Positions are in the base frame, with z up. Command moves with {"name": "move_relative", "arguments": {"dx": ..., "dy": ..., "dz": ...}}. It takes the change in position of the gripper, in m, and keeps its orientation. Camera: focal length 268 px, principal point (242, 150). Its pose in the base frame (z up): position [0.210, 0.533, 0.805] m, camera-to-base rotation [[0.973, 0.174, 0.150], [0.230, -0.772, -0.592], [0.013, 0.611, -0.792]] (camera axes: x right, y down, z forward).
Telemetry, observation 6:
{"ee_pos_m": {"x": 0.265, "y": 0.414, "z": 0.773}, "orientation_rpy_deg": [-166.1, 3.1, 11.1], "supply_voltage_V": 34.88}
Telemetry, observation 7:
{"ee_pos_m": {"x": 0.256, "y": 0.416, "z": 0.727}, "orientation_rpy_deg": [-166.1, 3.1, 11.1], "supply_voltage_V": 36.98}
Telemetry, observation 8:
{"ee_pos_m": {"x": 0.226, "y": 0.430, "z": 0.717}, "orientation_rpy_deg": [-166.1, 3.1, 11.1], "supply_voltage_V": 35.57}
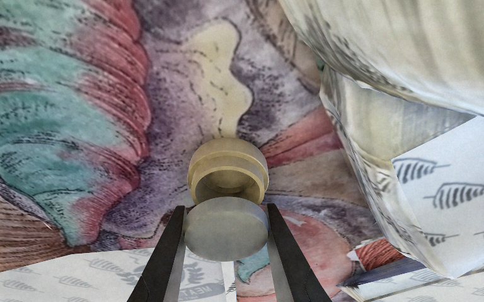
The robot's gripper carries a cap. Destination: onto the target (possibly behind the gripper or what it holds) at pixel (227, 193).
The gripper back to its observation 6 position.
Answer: {"name": "move_relative", "arguments": {"dx": 0.039, "dy": -0.016, "dz": 0.056}}
